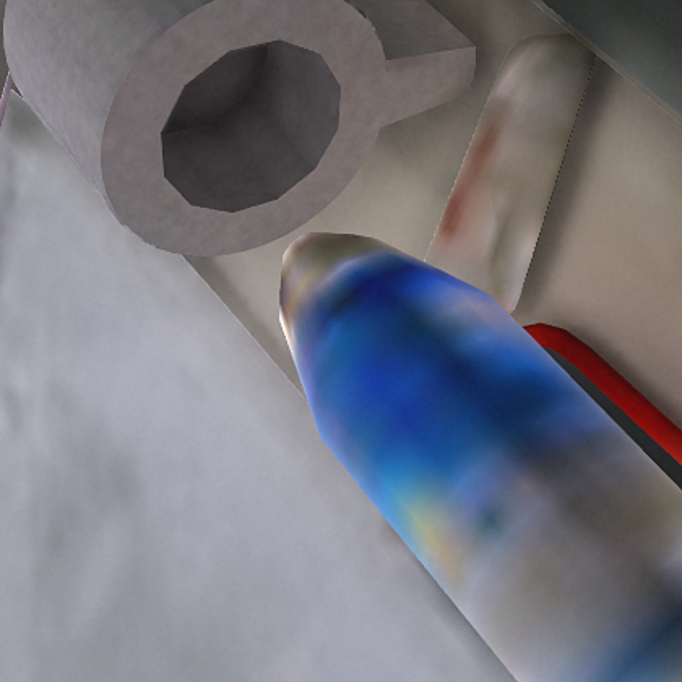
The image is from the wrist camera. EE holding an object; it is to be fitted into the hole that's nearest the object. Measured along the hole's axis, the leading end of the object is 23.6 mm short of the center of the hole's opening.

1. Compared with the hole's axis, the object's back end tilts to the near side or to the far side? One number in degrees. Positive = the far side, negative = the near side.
+0.2
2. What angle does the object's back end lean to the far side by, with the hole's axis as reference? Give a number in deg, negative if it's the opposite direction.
+0.2
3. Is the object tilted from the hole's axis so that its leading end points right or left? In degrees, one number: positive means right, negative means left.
-0.6
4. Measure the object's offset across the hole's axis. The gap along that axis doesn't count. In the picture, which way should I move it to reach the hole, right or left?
right
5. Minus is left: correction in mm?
5.3 mm
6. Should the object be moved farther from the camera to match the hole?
Yes
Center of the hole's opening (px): [255, 130]
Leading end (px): [305, 253]
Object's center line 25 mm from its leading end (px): [430, 393]
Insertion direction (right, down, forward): [-0.63, -0.66, 0.42]
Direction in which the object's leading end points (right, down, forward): [-0.64, -0.65, 0.41]
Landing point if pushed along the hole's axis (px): [205, 138]
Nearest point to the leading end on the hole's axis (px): [355, 240]
